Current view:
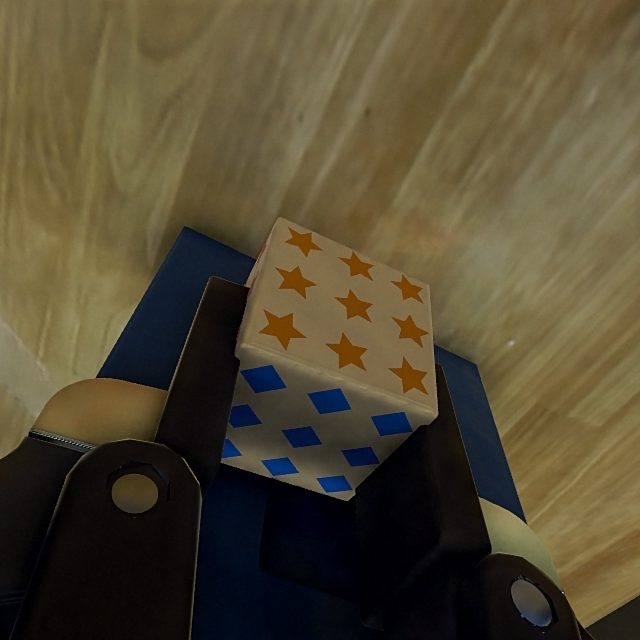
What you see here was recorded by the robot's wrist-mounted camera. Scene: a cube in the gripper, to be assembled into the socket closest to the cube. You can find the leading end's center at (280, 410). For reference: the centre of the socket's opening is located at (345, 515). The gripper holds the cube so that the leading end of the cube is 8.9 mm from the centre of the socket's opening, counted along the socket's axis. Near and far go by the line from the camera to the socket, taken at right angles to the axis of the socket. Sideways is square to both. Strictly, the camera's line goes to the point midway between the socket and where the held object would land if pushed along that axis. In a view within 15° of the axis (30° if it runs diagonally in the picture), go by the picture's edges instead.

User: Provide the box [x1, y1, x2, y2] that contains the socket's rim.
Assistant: [256, 423, 427, 625]
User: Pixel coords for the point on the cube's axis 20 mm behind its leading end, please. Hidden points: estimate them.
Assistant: (325, 348)
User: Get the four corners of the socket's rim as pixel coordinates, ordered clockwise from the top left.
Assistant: (277, 423), (409, 476), (427, 625), (256, 570)
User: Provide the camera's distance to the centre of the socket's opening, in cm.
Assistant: 10.9 cm
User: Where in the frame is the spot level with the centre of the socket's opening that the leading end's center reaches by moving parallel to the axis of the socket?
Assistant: (261, 438)
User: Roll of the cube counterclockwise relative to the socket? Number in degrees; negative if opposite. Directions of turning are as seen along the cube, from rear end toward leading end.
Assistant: 1
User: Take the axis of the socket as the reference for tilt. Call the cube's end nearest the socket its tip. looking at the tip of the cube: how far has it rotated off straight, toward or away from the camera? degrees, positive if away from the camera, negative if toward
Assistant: +9°
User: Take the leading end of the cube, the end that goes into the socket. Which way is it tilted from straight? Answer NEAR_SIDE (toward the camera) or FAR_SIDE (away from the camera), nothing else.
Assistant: FAR_SIDE
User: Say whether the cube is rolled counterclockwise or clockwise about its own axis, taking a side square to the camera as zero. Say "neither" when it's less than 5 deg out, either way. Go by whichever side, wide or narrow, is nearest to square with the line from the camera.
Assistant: Counterclockwise
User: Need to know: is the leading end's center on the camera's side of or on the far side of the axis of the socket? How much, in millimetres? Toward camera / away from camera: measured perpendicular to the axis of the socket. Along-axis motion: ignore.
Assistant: 0.5 mm to the far side
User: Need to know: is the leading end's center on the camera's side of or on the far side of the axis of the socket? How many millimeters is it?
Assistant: 0.5 mm to the far side
